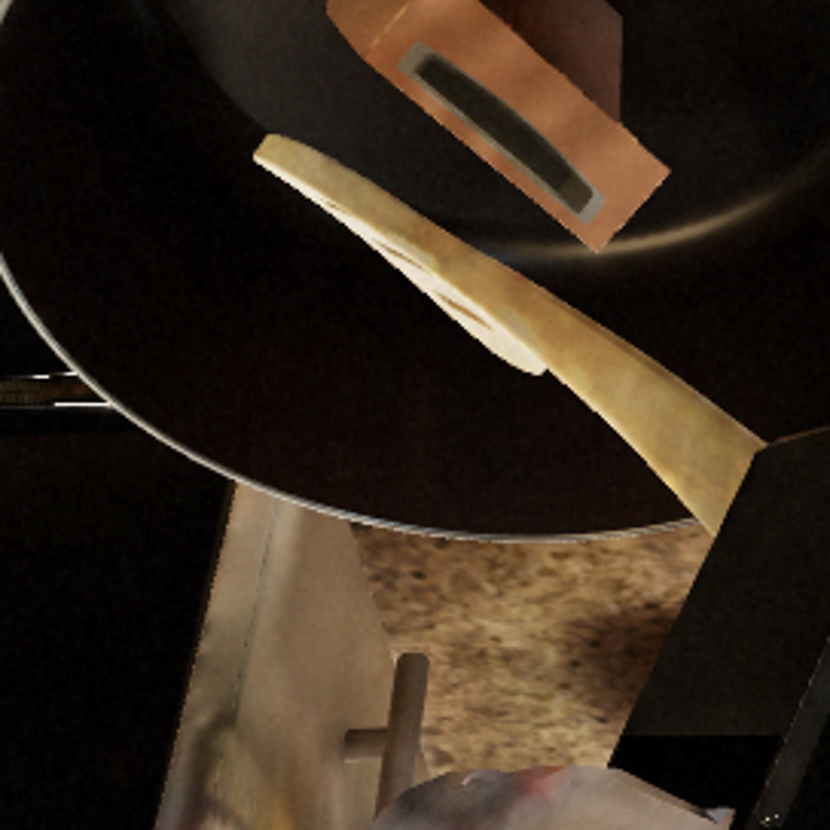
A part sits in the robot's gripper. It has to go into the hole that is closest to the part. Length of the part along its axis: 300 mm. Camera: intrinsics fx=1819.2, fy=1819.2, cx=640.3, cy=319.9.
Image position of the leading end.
(365, 223)

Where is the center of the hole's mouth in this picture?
(509, 133)

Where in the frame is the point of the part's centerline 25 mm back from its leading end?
(385, 238)

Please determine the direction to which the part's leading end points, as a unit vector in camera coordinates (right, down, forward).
[-0.29, -0.16, 0.94]

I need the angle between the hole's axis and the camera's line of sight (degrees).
25°

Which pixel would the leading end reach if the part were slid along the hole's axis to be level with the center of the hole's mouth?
(363, 220)

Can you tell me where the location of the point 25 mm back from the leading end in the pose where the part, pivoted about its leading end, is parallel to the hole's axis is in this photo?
(396, 272)

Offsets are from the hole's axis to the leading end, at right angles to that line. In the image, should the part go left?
No

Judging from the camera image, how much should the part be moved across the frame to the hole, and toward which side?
30 mm toward the right

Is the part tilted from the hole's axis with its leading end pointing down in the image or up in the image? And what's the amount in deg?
Down, 15°

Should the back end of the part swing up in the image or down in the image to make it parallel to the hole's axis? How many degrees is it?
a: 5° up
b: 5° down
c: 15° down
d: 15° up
c

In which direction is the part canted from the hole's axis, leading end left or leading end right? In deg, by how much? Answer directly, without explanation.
Right, 3°

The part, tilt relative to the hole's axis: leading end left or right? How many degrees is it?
Right, 3°

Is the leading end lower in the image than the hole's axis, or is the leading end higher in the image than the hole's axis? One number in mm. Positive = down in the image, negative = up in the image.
14

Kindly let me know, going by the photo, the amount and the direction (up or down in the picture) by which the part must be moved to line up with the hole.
Up, 14 mm

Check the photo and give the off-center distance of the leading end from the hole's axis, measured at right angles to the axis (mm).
33 mm
